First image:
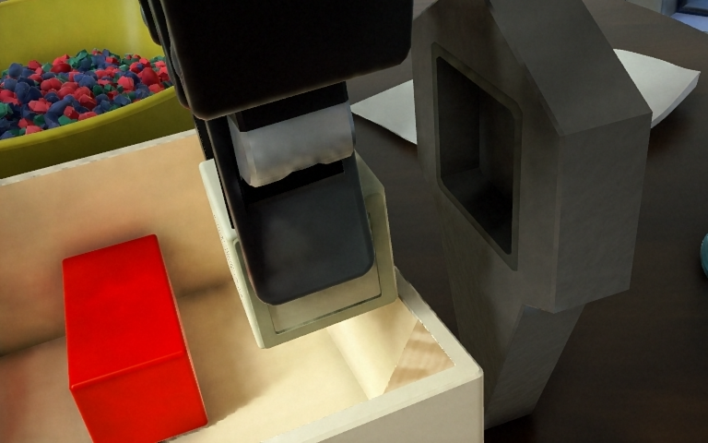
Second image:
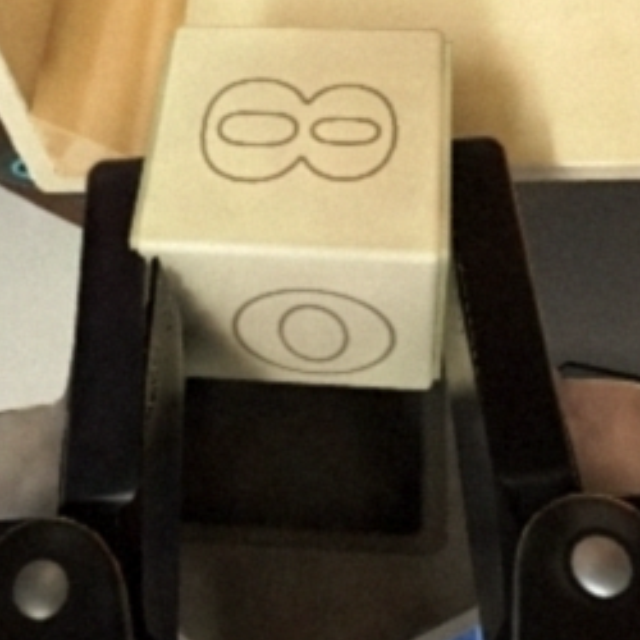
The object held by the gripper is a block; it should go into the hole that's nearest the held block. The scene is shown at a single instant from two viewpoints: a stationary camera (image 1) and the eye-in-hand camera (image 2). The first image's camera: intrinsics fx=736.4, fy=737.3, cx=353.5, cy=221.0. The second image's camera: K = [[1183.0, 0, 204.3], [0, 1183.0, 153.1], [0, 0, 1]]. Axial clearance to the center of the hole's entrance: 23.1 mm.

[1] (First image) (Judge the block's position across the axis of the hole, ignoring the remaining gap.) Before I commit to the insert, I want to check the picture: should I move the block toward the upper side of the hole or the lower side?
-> Move it toward the upper side in the picture.

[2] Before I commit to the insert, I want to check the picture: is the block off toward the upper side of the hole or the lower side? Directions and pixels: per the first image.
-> It's off toward the lower side in the picture.

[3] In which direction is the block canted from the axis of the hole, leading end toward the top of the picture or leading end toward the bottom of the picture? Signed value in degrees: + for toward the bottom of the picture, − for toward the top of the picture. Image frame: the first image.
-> -3

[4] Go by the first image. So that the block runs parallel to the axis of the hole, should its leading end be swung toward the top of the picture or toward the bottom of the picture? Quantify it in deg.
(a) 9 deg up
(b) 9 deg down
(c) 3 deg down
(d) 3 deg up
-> c

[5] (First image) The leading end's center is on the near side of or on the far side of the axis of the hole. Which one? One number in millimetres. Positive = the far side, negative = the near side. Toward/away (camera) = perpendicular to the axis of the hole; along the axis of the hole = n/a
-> 6

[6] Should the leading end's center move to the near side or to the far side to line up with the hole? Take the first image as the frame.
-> Near side

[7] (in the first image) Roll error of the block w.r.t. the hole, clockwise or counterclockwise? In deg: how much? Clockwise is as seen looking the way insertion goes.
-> Clockwise, 2 deg

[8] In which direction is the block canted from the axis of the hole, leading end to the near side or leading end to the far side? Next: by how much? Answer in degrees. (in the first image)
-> 0 deg
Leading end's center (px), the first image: (366, 208)
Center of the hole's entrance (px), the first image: (472, 152)
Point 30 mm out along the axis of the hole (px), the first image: (333, 189)
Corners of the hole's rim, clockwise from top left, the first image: (435, 52), (514, 113), (512, 260), (441, 181)
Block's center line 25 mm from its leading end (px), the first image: (250, 246)
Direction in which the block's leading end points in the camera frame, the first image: [0.93, -0.31, 0.20]
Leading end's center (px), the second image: (312, 276)
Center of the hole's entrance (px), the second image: (297, 408)
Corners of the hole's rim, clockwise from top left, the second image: (181, 295), (424, 303), (429, 537), (158, 521)
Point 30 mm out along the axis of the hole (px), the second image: (290, 310)
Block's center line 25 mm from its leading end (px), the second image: (304, 156)
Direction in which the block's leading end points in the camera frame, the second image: [0.11, 0.58, 0.81]
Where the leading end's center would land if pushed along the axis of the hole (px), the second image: (315, 353)
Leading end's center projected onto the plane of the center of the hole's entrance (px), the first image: (468, 181)
